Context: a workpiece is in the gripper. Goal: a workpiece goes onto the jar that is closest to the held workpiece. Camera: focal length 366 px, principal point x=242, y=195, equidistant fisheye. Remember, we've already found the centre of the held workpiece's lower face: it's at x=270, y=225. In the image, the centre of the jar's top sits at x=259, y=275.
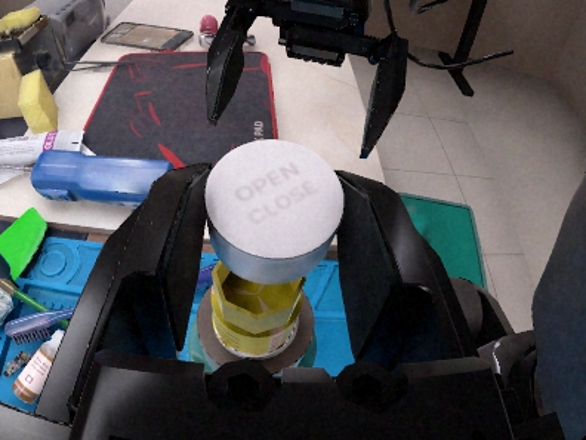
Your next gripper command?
Tilt the workpiece's rear end 9° farther from the camera, pivoting on its leading end. Move the workpiece 1.6 mm left and 4.2 mm closer to the camera. Then guide it straight on.
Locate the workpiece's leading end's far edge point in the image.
x=275, y=175
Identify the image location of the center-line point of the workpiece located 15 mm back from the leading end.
x=274, y=197
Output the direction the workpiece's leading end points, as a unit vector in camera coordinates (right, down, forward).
[0.00, 0.53, 0.85]
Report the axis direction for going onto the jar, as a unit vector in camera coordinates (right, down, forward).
[-0.01, 0.65, 0.76]
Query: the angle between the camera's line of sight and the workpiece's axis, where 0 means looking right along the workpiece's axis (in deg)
28°
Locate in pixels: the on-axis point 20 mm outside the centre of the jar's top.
x=262, y=240
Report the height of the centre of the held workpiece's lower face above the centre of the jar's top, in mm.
21.7 mm
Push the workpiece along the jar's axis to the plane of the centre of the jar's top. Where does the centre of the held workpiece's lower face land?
x=265, y=264
